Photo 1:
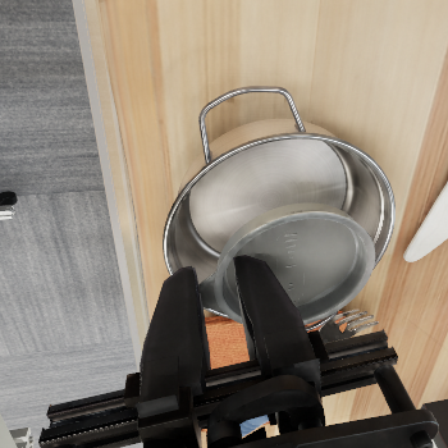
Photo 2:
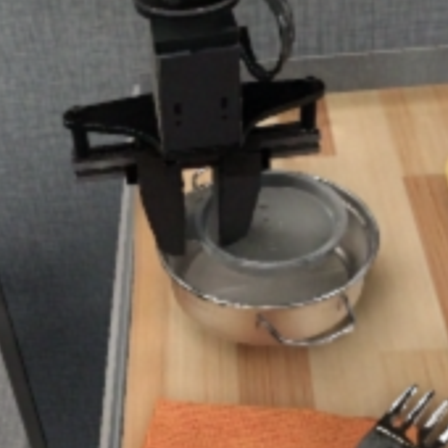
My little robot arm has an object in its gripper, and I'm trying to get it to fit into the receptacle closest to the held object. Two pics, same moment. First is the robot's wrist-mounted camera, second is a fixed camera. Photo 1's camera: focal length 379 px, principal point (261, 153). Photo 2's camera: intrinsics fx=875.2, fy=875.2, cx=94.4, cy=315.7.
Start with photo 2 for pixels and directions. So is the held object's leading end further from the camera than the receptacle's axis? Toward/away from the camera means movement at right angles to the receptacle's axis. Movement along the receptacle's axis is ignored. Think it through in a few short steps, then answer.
Photo 2: leading end at (269, 229), receptacle at (265, 232)
Photo 1: leading end at (291, 261), receptacle at (285, 241)
Let g be the gap along the axis, d the offset away from photo 2's camera, and s the offset to the right in photo 2
s ≈ 1.9 mm
In photo 2 it looks 1.4 mm out along the axis: 0.77 g + 0.63 d = 1.4
In photo 1 it looks 8.2 mm out along the axis: 0.69 g - 0.67 d + 0.28 s = 8.2
Solving: g = 6.1 mm, d = -5.2 mm
Final answer: no

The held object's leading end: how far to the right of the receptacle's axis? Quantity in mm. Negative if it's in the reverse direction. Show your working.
Leading end at (269, 229), receptacle at (265, 232)
Gap along the axis ≈ 6.0 mm
Pushed straight in, it lands at (269, 240)
Its miss has a component of 4.3 px to the right
Scale that way ≈ 2.3 px/mm
Offset = 4.3 / 2.3 = 1.9 mm
Final answer: 1.9

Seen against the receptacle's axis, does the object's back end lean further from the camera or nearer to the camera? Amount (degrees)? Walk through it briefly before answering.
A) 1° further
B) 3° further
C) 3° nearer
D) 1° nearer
If it were straight, the object would be seen about 51° from end-on
It's seen about 48° from end-on
Its back end leans 51 - 48 = 3° nearer to the camera, so its leading end points further from the camera
Final answer: C

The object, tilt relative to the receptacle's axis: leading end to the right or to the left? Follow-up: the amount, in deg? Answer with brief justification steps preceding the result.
Leading end at (269, 229)
10 mm back along its center line: (269, 212)
If it were straight, that would be at (269, 211)
The difference has a component of 0.5 px to the right
At about 2.38 px/mm, that's 0.5 / 2.38 = 0.2 mm
Its back end leans asin(0.2 / 10) = 1° that way, so its leading end points to the left
Final answer: left, 1°
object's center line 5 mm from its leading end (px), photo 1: (294, 271)
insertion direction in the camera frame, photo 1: [-0.18, -0.46, 0.87]
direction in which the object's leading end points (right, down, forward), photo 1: [-0.20, -0.52, 0.83]
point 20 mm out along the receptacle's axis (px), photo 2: (265, 196)
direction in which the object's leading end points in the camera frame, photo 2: [0.13, 0.67, 0.73]
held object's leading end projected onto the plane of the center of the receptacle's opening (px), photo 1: (287, 251)
